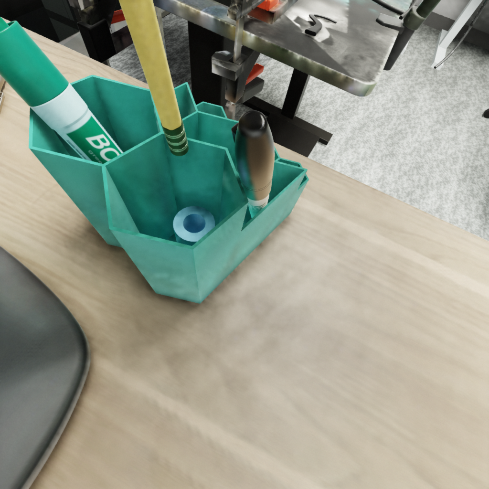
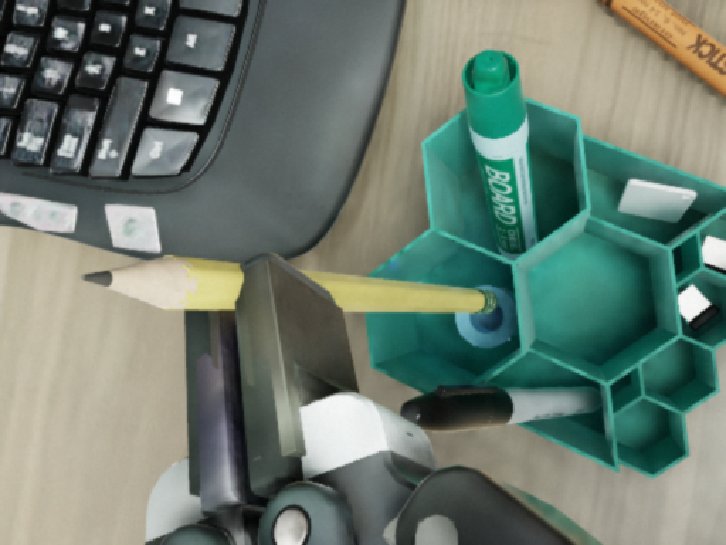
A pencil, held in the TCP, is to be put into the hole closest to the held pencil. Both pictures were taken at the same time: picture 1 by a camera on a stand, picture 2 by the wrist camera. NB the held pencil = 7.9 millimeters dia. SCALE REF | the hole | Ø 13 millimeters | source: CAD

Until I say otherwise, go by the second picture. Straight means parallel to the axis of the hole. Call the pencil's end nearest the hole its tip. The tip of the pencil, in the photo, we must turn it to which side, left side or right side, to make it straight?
left
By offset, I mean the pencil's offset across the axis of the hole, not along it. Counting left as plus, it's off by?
-5.1 mm
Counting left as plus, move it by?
5.1 mm
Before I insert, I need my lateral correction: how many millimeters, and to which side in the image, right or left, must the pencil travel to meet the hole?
5.1 mm, left
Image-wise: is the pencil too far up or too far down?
Too far up
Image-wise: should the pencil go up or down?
Down
